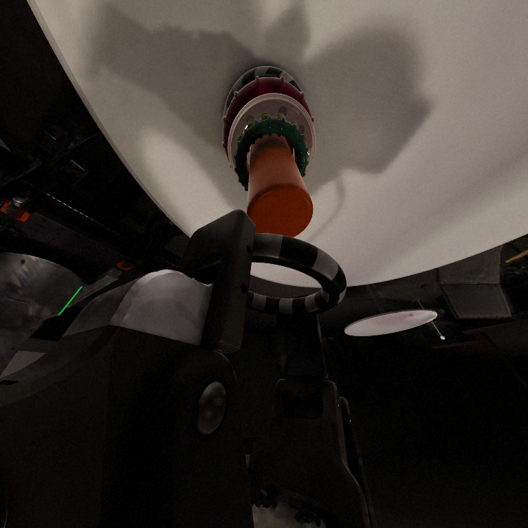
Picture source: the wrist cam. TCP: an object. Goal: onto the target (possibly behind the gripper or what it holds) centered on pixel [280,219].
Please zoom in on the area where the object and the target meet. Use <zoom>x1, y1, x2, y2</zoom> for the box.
<zoom>180, 170, 400, 390</zoom>
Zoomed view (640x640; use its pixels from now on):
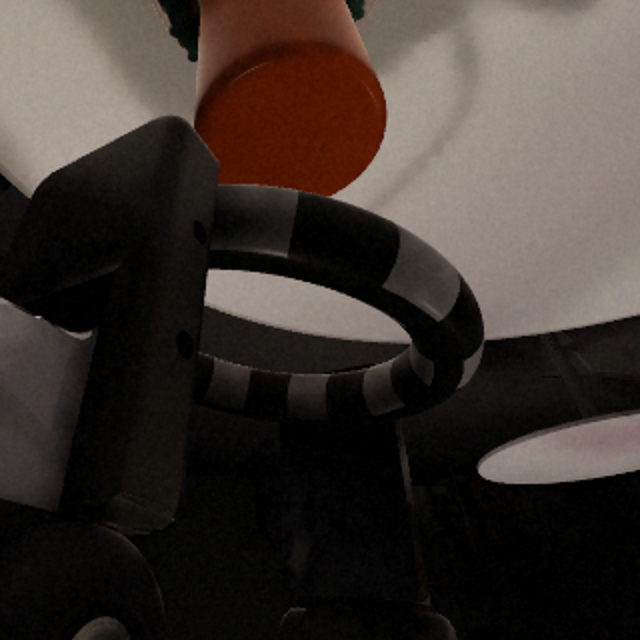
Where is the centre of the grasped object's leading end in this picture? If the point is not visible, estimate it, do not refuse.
(268, 309)
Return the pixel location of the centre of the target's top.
(291, 144)
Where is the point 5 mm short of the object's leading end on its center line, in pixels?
(263, 337)
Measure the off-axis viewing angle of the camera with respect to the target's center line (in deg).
38
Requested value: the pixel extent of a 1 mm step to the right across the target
4.9
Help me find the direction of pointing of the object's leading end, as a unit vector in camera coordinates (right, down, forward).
[0.18, -0.82, 0.55]
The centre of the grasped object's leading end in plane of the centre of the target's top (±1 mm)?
No
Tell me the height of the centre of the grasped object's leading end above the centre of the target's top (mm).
40
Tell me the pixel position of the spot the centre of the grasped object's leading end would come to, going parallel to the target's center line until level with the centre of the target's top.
(254, 149)
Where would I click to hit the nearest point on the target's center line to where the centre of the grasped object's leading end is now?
(317, 304)
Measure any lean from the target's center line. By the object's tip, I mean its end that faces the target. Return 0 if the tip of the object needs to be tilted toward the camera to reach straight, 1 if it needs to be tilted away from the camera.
1
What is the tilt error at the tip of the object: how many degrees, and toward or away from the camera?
2° toward the camera
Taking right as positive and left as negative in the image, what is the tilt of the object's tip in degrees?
13°
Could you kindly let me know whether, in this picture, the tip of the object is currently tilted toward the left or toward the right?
The tip is tilted toward the right.
